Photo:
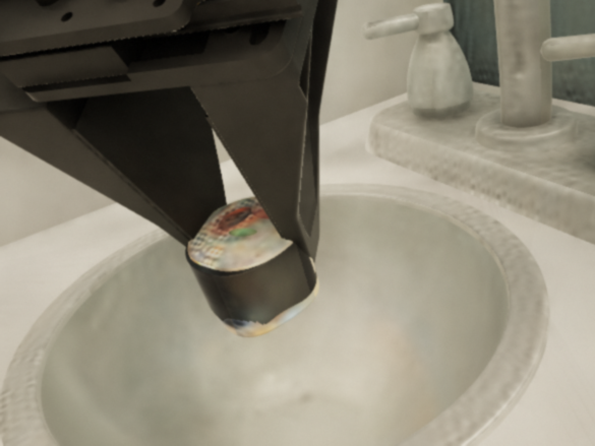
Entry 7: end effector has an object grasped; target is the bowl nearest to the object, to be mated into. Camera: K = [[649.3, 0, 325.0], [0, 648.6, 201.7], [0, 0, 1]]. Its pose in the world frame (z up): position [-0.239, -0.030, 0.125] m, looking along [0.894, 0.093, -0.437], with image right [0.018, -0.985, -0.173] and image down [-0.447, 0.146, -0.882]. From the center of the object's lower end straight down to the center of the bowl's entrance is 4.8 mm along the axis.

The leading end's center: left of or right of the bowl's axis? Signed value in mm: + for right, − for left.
-1.7

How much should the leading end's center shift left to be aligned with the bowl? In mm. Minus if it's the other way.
-1.7

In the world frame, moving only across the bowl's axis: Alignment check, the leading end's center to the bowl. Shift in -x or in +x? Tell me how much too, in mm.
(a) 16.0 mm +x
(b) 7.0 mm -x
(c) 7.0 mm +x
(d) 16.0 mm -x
c

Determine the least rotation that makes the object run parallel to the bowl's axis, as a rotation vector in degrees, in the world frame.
[3, 7, 0]

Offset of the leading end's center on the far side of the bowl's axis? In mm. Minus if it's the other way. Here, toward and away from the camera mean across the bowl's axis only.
-6.8

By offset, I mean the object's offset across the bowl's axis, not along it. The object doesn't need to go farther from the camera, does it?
Yes, it does.

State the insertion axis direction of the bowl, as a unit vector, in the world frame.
[0.00, 0.00, -1.00]

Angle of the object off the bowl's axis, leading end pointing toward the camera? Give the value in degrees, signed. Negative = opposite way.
-6.4

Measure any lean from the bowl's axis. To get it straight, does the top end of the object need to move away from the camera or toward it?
Away

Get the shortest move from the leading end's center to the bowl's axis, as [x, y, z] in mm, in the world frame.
[7.0, 0.0, 0.0]

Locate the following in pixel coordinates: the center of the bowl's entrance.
(271, 297)

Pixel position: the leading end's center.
(266, 297)

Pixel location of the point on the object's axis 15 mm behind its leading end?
(251, 258)

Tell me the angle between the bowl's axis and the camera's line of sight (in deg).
57.0°

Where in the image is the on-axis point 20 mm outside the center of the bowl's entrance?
(257, 241)

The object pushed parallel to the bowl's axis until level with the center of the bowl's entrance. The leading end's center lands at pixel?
(269, 310)

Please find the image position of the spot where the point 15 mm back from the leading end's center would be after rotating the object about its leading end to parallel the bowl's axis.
(254, 254)
